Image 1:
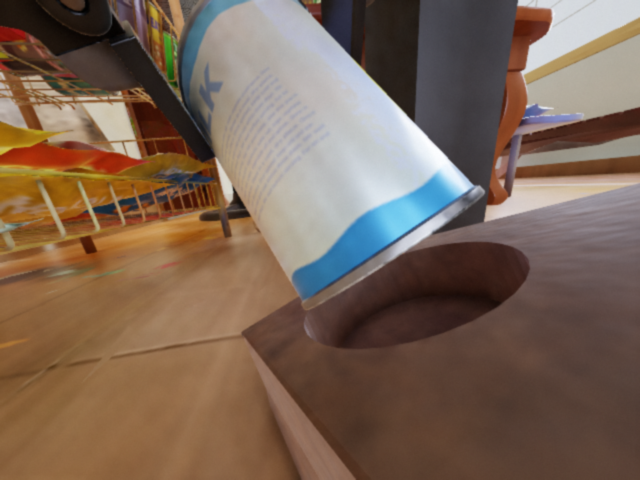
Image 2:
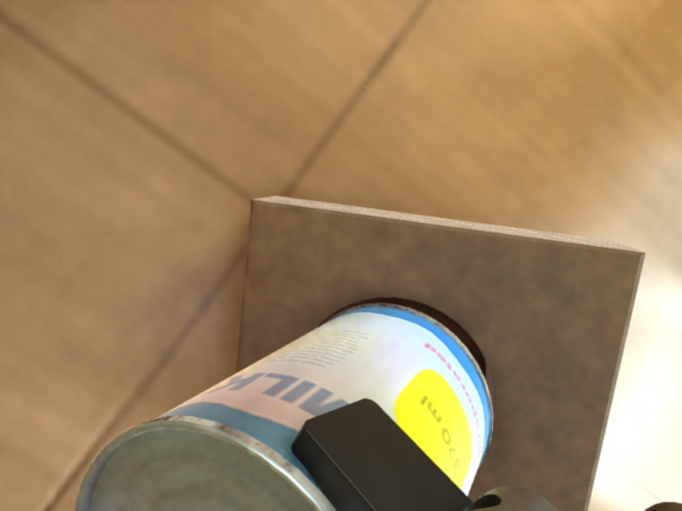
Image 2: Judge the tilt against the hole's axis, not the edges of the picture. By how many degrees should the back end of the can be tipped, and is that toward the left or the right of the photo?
15°, toward the right.
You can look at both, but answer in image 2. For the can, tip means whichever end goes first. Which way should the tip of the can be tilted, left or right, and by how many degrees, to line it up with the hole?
Left, 15 degrees
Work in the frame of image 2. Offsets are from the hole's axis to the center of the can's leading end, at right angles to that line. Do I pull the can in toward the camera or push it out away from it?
Push it out away from the camera, 1 mm.
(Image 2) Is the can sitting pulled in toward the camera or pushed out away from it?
Pulled in toward the camera, 1 mm.
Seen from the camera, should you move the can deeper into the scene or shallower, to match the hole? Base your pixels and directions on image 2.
Deeper
